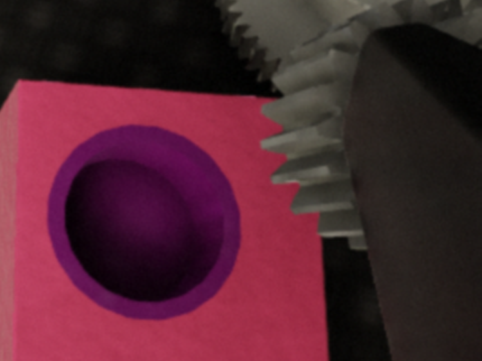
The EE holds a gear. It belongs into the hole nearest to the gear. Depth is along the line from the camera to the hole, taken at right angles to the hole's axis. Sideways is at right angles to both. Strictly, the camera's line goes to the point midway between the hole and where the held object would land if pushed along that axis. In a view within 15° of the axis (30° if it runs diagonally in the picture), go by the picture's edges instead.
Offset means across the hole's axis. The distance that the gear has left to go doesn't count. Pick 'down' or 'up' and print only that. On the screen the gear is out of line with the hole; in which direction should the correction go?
up
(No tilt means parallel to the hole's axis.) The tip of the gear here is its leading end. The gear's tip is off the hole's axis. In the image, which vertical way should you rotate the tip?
Down
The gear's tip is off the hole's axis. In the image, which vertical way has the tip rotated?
Up
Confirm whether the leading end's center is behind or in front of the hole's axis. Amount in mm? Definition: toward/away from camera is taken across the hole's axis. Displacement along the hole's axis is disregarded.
Behind, 3.1 mm
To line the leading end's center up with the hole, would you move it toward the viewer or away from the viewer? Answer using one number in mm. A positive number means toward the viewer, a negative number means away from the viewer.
3.1
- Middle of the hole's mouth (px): (144, 219)
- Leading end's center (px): (370, 135)
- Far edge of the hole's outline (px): (212, 185)
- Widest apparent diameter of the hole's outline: 165 px
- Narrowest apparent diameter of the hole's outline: 152 px
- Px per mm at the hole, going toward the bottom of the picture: 6.6
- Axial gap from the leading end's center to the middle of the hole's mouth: 57.1 mm
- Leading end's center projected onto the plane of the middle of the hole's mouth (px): (171, 229)
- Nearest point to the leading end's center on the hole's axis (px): (328, 120)
